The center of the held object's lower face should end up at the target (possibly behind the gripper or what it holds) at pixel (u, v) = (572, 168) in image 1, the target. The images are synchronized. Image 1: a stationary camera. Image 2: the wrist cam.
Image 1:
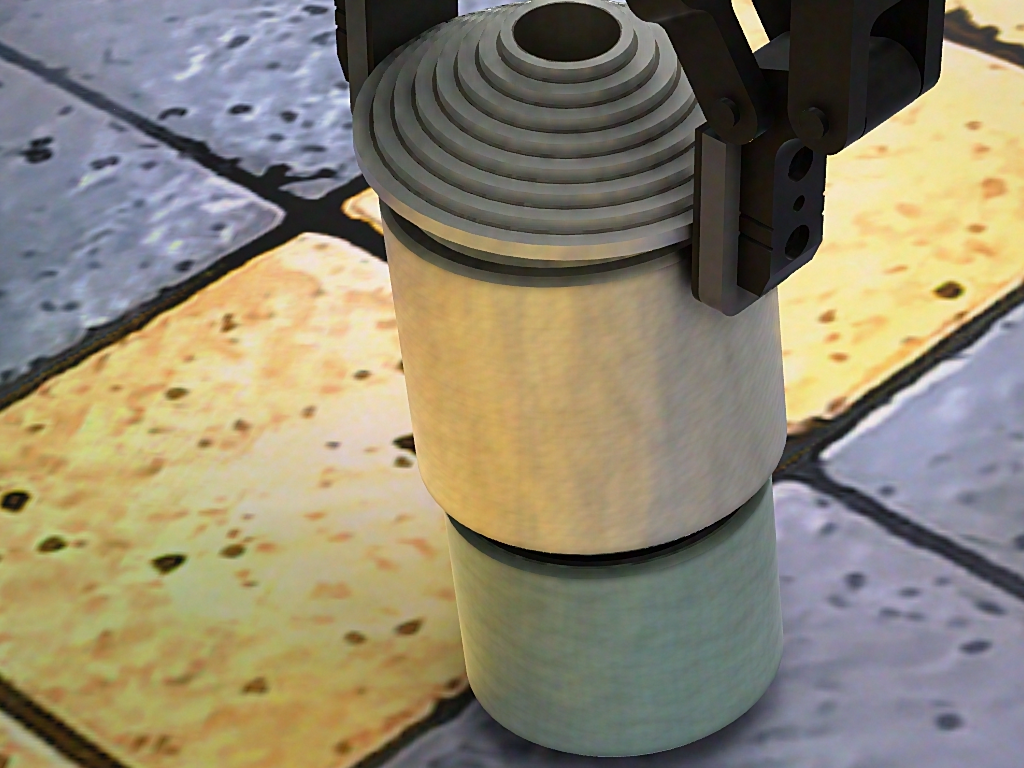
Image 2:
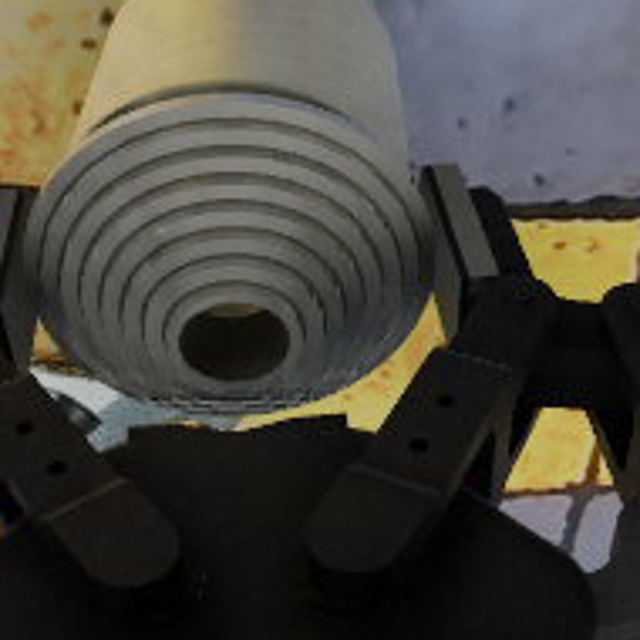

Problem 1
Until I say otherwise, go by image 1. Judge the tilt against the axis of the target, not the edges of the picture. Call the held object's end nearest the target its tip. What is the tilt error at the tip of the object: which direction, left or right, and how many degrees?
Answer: Left, 5°

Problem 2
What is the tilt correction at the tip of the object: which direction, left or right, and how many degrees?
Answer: Right, 5°

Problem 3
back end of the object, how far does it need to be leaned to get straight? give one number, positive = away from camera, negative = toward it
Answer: +3°
